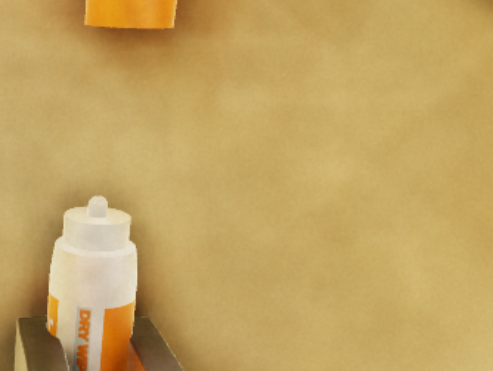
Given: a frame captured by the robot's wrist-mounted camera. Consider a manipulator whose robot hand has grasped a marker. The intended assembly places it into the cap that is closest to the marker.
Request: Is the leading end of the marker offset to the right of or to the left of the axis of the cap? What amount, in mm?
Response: 2.4 mm left
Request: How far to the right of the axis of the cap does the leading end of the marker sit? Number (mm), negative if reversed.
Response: -2.4
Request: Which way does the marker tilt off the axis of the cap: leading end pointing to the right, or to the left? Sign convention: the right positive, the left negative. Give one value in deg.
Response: -1
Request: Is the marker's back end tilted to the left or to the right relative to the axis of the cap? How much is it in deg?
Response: 1 deg right
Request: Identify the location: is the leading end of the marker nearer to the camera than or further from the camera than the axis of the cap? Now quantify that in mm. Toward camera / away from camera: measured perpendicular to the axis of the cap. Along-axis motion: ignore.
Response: Unclear from this view: probably between 10.0 mm nearer and 9.0 mm further. A closer look or another angle would help.
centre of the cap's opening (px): (128, 25)
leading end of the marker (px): (98, 195)
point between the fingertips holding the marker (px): (79, 357)
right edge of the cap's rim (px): (169, 26)
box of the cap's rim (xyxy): [89, 22, 168, 28]
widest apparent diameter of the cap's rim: 80 px
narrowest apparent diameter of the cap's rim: 5 px
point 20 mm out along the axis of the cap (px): (117, 135)
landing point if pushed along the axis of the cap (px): (114, 24)
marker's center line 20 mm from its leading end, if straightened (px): (89, 291)
